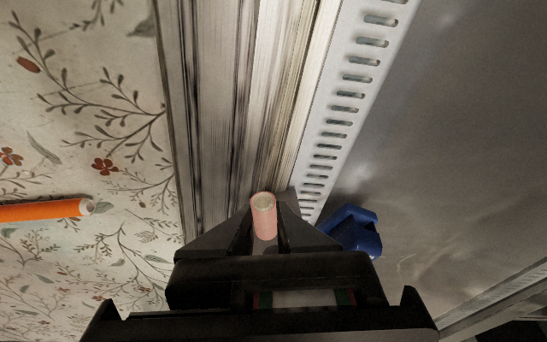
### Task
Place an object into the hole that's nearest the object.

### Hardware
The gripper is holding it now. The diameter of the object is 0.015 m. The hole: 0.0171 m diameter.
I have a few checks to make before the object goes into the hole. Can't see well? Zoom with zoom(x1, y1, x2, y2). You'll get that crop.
zoom(190, 170, 320, 300)
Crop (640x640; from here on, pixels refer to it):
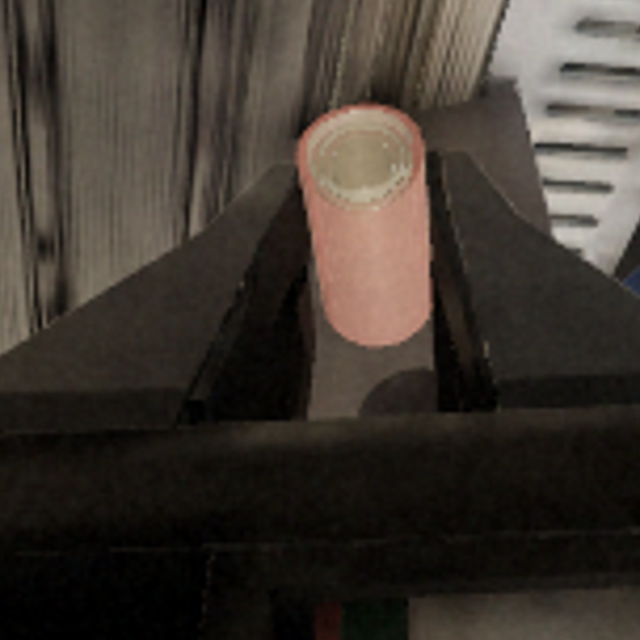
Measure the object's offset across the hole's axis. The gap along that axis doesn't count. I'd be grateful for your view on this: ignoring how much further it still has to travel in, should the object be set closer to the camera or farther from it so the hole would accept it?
closer
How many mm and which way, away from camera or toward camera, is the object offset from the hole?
7.0 mm away from the camera.
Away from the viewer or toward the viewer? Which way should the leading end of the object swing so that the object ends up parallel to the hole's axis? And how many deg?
toward, 7°
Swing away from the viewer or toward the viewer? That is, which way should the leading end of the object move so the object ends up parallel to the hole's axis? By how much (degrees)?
toward, 7°
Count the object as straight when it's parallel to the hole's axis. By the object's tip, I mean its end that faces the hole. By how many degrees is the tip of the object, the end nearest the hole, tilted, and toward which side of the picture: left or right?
6° to the left
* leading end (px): [378, 295]
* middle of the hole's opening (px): [415, 422]
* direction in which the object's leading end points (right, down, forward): [0.04, 0.63, 0.78]
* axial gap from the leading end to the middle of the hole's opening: 22.9 mm
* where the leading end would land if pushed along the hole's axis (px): [409, 377]
